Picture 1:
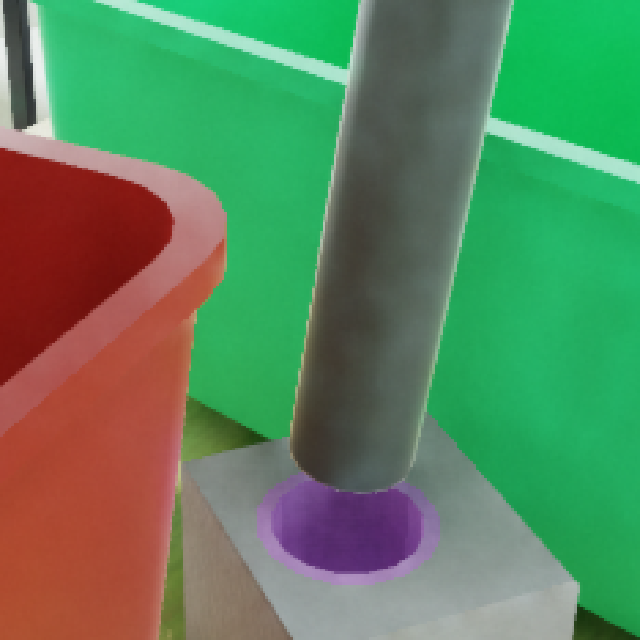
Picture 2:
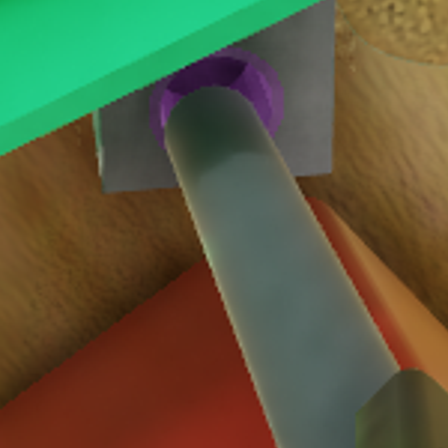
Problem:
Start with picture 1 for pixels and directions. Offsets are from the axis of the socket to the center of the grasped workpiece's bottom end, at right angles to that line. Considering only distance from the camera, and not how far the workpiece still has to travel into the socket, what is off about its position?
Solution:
It is too far from the camera

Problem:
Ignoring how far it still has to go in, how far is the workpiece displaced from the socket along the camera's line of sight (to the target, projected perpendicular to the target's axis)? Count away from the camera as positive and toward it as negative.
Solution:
+2.6 mm

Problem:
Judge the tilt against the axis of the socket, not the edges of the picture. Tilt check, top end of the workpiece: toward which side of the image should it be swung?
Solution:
Left
